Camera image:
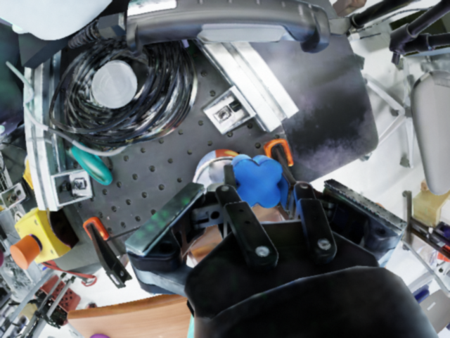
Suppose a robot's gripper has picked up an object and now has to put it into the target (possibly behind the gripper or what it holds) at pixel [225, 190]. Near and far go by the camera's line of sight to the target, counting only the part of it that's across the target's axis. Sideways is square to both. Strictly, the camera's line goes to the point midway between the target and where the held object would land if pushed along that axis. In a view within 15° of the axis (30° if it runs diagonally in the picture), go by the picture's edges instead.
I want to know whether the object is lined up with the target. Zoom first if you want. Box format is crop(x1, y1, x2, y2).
crop(150, 90, 310, 250)
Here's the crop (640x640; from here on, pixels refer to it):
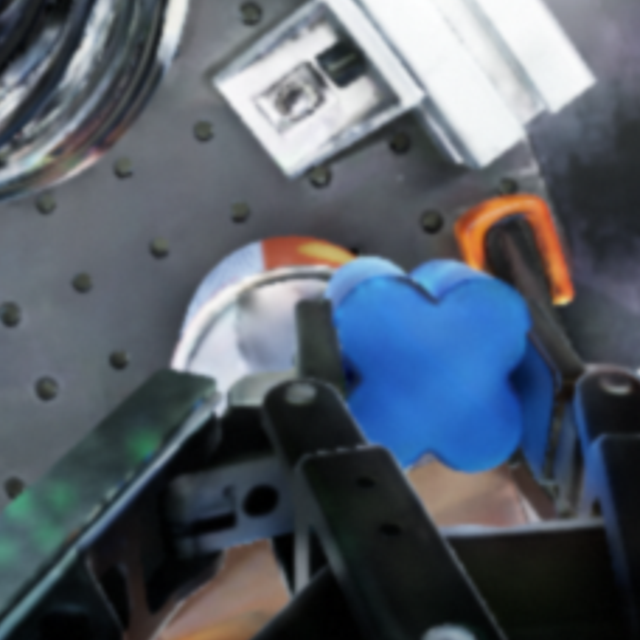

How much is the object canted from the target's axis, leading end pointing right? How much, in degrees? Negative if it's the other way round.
1

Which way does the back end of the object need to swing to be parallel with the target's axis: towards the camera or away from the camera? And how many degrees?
5° away

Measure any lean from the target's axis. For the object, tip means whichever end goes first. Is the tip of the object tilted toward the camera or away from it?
away

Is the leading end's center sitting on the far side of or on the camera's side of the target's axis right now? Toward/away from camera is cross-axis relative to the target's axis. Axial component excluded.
Camera's side

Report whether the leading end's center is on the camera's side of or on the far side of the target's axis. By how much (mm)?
6 mm to the camera's side

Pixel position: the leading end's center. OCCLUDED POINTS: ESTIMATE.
(404, 339)

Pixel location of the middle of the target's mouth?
(302, 400)

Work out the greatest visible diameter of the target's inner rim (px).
241

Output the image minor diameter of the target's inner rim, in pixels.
227

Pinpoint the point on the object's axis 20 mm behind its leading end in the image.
(417, 356)

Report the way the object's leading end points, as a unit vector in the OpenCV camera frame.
[-0.01, -0.15, 0.99]

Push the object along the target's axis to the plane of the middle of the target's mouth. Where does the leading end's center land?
(398, 331)

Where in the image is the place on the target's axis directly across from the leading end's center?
(305, 410)

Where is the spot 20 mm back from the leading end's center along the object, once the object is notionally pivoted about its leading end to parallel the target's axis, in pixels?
(422, 363)
